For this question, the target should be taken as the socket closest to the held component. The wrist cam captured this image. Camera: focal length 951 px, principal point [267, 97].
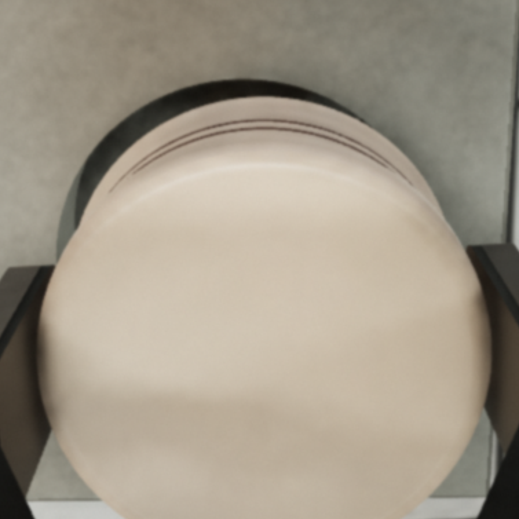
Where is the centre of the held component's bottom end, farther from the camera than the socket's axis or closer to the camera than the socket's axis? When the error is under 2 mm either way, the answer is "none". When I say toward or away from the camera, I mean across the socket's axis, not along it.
none
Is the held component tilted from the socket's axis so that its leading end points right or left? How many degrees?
0.5° right
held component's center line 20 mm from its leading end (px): [264, 336]
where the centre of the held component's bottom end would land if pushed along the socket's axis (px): [262, 263]
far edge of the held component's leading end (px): [265, 449]
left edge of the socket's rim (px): [56, 264]
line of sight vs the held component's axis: 24.2°
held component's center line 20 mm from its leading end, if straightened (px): [265, 335]
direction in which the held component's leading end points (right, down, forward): [-0.01, -0.23, 0.97]
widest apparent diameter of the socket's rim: 373 px
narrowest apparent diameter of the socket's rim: 348 px
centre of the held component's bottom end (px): [263, 280]
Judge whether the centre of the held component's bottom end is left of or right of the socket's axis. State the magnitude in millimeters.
3 mm right
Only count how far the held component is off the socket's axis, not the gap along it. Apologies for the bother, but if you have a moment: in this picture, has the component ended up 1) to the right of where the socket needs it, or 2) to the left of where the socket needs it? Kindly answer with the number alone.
1
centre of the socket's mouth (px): [243, 261]
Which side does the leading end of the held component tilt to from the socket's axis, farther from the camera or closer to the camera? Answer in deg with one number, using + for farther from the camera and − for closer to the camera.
-0.6
